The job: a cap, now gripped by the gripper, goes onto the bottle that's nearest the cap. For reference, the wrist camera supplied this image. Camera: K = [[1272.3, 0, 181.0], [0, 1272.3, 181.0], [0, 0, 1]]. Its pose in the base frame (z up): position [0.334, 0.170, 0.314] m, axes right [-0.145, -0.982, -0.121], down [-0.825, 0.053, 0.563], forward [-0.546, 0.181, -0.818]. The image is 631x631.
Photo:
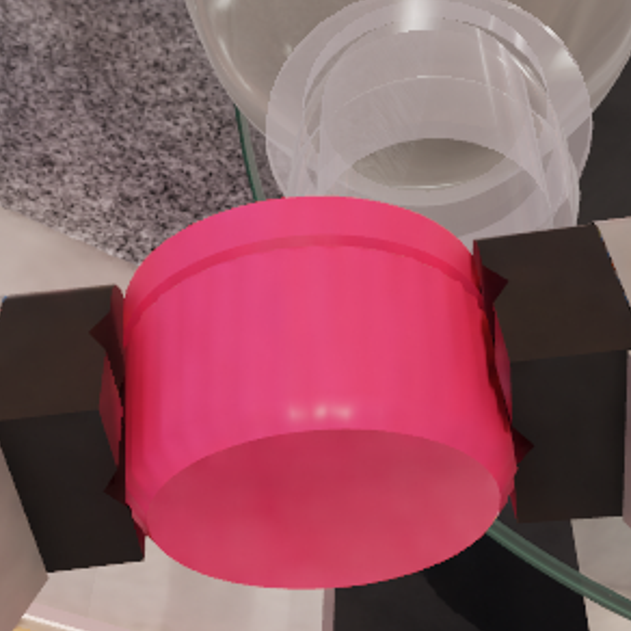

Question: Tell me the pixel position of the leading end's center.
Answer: [301, 310]
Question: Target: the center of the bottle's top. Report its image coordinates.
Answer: [432, 237]
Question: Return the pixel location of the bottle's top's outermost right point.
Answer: [576, 238]
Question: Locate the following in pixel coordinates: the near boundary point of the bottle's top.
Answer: [436, 118]
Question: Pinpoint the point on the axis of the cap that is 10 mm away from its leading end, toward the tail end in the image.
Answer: [311, 411]
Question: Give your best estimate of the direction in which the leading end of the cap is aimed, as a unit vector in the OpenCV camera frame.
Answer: [-0.02, -0.76, 0.65]
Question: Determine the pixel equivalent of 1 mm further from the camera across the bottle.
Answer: 8.7
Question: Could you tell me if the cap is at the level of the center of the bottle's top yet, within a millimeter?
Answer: No
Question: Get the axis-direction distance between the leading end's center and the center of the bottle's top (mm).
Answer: 10 mm
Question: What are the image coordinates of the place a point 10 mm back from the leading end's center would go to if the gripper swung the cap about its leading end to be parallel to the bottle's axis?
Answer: [296, 391]
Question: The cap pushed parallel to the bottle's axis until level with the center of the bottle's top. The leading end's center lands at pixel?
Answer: [306, 241]
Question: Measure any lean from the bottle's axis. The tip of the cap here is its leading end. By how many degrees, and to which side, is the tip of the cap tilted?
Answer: 7° to the left
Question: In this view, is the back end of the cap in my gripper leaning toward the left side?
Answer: No
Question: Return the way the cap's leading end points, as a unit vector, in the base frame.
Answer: [0.27, 0.10, -0.96]
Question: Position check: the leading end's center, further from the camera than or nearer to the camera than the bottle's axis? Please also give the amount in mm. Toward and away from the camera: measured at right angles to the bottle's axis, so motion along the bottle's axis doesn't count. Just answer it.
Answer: Further, 1 mm
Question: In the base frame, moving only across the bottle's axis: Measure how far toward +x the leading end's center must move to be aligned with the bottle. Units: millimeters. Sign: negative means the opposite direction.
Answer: 0
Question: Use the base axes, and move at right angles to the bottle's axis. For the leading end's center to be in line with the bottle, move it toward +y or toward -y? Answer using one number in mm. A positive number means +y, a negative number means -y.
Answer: -12
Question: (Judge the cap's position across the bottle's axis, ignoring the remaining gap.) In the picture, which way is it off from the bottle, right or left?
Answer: left
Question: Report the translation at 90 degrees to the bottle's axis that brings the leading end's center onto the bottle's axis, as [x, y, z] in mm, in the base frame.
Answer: [-0.2, -11.5, 0.0]
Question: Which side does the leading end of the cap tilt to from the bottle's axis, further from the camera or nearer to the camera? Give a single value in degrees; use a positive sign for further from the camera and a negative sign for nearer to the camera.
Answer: -15
